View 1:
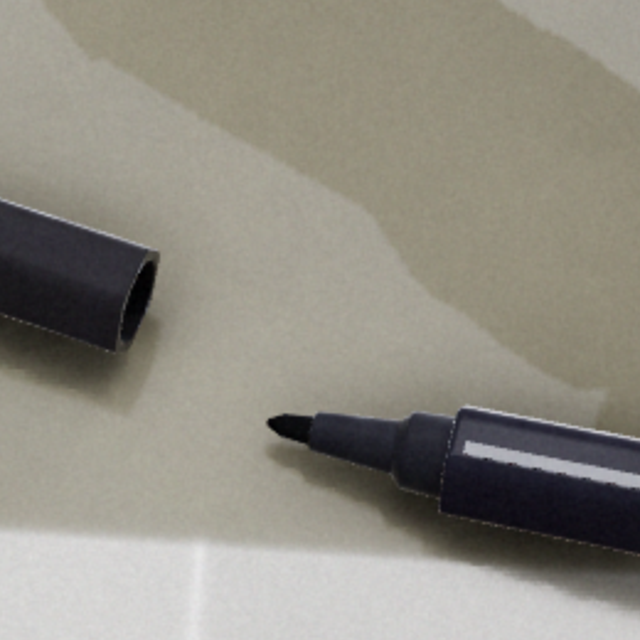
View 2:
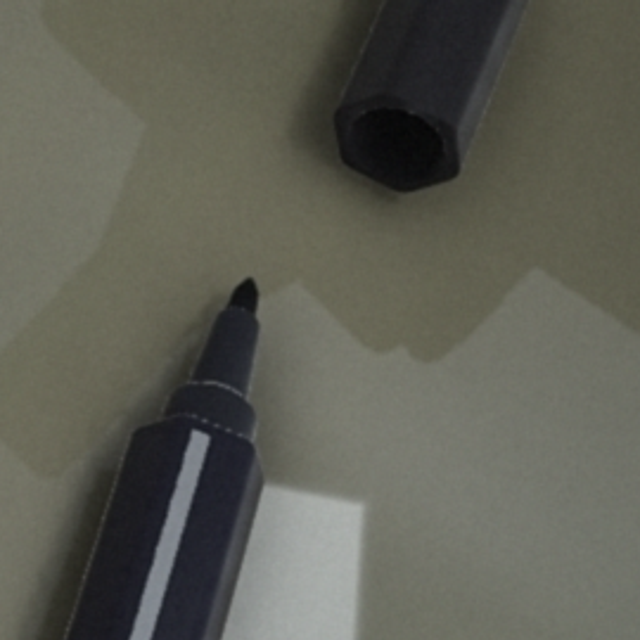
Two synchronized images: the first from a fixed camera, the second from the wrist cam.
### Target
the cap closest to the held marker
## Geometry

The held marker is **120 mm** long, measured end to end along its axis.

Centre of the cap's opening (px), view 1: (137, 301)
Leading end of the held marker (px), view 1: (266, 421)
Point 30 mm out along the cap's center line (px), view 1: (437, 401)
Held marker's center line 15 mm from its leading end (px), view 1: (423, 453)
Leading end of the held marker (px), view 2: (250, 278)
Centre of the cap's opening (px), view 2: (395, 146)
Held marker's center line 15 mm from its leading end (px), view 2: (206, 428)
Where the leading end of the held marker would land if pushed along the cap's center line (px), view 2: (315, 132)
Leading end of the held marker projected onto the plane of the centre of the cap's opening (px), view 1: (114, 369)
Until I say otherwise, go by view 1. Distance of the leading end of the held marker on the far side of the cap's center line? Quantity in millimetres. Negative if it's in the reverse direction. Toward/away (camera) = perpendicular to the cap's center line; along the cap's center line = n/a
-0.2
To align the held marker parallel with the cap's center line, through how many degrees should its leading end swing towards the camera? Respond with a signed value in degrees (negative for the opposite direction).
+3
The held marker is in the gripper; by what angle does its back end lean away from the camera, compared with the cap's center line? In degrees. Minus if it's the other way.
-3
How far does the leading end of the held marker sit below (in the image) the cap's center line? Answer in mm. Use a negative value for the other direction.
+6.9
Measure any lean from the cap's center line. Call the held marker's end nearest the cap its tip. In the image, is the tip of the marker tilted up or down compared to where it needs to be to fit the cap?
down
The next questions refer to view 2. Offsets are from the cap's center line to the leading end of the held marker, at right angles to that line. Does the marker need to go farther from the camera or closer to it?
Closer to the camera, by 2.0 mm.
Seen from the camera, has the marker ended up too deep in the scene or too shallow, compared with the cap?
Too deep
